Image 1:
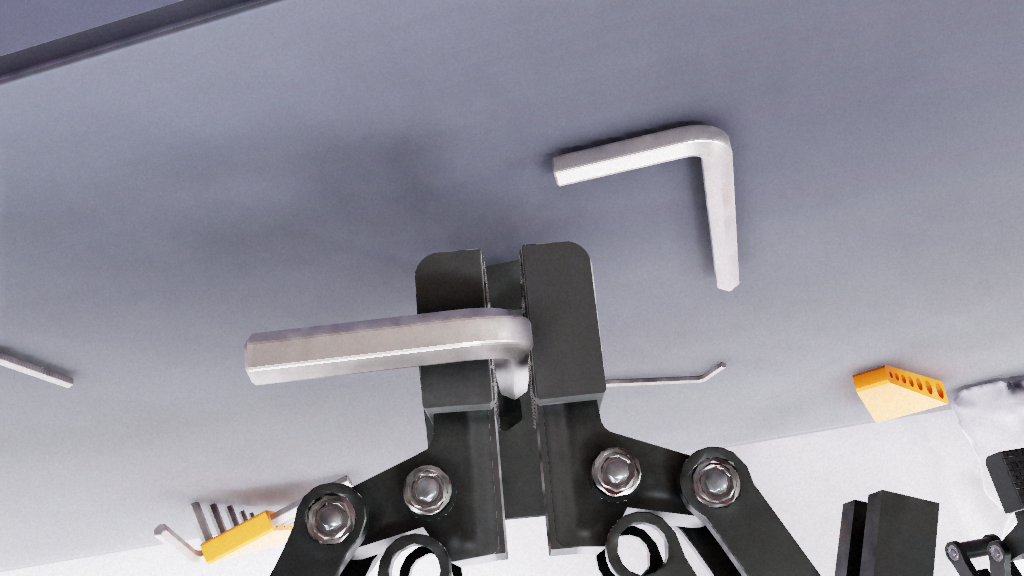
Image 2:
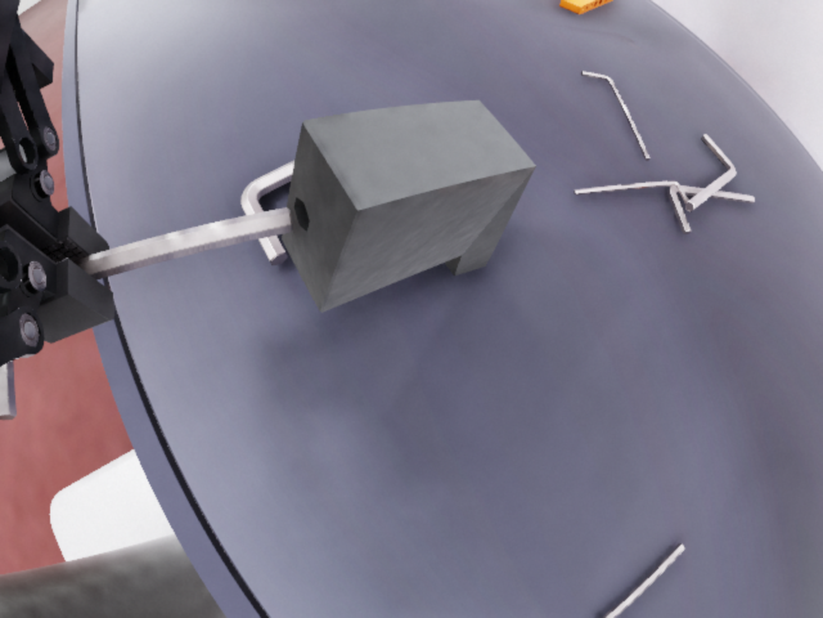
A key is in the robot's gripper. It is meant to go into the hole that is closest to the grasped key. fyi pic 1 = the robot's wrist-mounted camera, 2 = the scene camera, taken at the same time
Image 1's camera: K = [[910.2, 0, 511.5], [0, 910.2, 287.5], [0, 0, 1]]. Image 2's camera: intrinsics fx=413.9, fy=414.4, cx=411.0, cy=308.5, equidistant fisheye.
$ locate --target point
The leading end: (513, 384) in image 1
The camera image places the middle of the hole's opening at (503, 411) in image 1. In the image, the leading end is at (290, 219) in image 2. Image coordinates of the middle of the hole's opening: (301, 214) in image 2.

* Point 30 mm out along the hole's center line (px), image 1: (462, 427)
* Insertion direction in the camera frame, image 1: [0.19, 0.05, 0.98]
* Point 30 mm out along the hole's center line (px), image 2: (156, 263)
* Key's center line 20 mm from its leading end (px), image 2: (198, 239)
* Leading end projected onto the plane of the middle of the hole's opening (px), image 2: (294, 218)
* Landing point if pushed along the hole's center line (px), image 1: (514, 384)
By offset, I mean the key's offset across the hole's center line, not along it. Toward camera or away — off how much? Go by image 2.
5 mm away from the camera.
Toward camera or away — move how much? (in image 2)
5 mm toward the camera.
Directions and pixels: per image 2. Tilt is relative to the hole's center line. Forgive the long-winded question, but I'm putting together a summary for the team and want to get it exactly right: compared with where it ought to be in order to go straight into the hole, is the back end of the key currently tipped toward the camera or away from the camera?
Away
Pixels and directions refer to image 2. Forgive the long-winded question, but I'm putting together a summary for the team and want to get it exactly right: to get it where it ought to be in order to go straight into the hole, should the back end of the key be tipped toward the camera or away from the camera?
Toward
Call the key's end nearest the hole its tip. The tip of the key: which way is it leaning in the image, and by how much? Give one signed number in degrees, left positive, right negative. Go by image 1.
10°
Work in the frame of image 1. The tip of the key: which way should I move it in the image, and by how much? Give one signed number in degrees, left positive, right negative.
-10°
